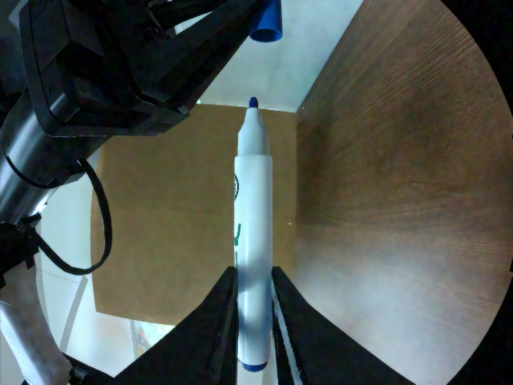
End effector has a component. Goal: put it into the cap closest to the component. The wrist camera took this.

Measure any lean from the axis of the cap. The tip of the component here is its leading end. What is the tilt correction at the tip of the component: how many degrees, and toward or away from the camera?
13° toward the camera
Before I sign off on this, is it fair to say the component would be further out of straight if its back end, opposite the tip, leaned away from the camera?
No
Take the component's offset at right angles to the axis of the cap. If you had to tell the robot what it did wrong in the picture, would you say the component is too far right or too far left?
I'd say it's too far left.
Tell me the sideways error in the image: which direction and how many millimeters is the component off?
Left, 5.3 mm
